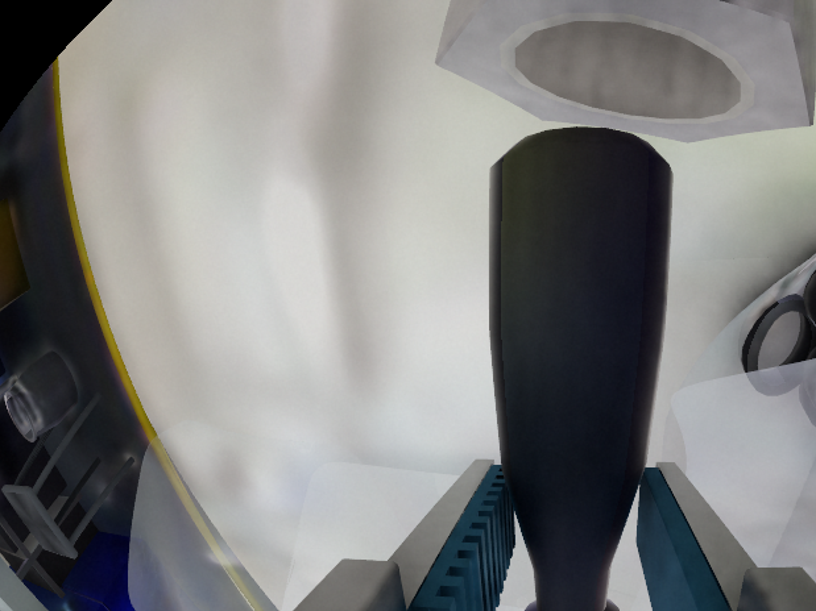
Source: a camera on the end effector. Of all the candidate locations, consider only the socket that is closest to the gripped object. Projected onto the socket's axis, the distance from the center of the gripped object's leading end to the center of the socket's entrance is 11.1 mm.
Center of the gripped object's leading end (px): (585, 146)
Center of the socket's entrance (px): (629, 77)
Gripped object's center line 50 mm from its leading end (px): (579, 446)
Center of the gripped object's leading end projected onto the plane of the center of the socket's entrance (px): (595, 88)
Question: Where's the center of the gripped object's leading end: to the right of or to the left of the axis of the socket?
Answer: Left
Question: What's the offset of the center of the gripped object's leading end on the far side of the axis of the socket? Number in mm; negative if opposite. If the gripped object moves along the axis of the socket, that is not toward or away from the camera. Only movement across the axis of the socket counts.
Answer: 6.1
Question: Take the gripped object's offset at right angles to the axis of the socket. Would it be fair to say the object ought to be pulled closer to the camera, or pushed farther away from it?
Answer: pulled
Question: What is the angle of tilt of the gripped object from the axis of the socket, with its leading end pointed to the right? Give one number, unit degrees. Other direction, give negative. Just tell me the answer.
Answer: -7
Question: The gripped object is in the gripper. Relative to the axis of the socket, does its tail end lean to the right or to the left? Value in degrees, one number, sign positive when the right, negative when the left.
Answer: 7
